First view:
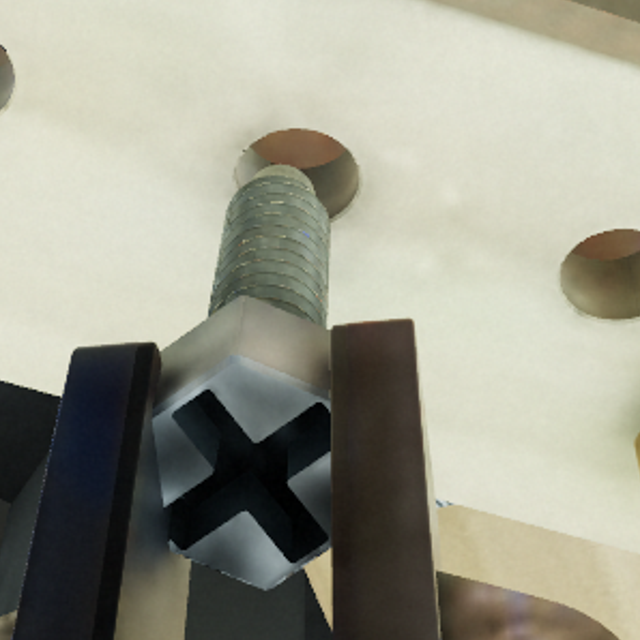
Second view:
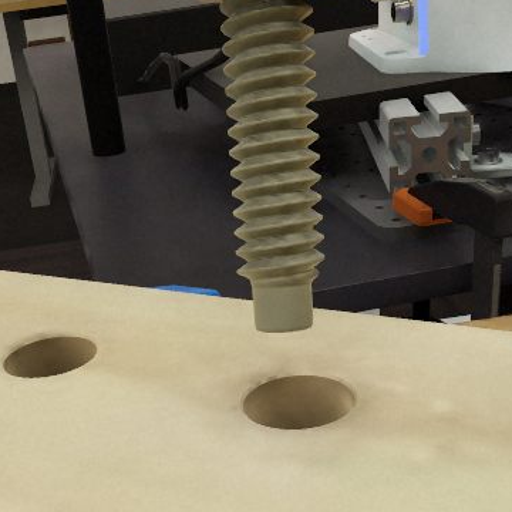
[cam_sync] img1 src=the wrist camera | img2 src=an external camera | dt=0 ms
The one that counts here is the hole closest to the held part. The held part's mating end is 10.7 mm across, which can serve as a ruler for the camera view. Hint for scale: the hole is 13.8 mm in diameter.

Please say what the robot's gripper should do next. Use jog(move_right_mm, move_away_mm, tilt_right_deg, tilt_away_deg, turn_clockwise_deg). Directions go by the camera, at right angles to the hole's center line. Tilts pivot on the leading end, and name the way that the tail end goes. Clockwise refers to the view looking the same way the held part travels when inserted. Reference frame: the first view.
jog(1.8, 4.5, 2, 17, 0)
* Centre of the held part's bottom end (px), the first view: (280, 194)
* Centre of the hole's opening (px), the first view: (297, 179)
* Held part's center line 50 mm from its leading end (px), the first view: (251, 467)
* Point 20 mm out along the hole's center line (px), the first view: (294, 312)
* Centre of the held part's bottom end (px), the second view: (284, 329)
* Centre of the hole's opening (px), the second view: (298, 399)
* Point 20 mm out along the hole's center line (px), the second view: (286, 248)
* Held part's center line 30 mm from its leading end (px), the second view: (270, 82)
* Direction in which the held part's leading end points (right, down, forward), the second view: [0.07, 0.98, 0.17]
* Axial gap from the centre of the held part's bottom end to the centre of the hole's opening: 7.6 mm
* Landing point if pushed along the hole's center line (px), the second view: (288, 382)
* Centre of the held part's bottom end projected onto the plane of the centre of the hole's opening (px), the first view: (282, 148)
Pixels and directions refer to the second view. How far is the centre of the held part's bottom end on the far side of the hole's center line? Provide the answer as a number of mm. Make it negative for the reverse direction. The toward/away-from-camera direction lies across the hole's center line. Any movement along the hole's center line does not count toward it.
4.7
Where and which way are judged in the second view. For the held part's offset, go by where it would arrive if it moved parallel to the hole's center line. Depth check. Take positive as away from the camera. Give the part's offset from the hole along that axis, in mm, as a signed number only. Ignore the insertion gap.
+4.7
